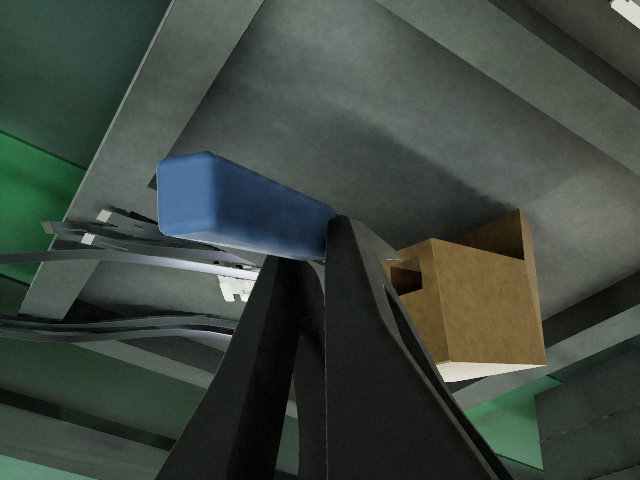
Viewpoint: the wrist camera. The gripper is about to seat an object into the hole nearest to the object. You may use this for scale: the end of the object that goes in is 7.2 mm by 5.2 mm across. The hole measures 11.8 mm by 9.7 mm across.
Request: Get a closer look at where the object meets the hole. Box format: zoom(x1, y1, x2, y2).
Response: zoom(310, 170, 510, 370)
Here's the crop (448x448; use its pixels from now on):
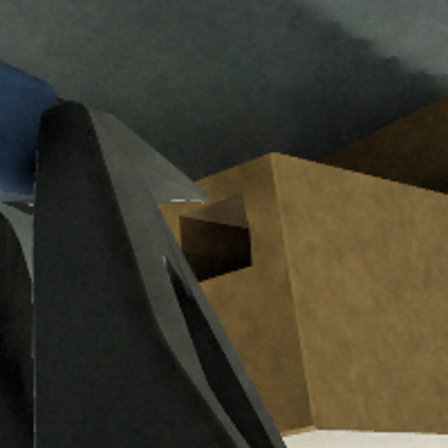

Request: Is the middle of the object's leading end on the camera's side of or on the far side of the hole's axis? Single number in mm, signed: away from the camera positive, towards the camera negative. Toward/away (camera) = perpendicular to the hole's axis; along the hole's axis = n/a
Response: -1

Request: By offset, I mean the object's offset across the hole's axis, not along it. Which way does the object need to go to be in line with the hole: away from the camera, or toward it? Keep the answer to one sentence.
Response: It needs to go away from the camera.

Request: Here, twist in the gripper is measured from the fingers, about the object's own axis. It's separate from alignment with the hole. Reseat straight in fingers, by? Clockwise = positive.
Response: -16°

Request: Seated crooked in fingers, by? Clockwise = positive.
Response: +16°

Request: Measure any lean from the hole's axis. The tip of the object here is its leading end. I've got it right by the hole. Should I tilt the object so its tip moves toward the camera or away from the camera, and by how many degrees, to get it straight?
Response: Tip toward the camera, 28°

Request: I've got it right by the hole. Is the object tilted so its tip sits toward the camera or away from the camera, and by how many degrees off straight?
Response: Tip away from the camera, 28°
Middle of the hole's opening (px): [214, 240]
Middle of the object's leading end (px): [195, 199]
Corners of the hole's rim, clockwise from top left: [176, 216], [243, 192], [254, 264], [186, 286]
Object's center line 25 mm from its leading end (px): [143, 182]
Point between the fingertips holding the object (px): [27, 169]
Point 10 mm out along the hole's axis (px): [163, 231]
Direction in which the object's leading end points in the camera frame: [0.35, 0.10, 0.93]
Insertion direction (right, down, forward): [0.74, 0.15, 0.66]
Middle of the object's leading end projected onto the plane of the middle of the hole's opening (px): [224, 204]
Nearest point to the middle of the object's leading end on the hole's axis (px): [185, 235]
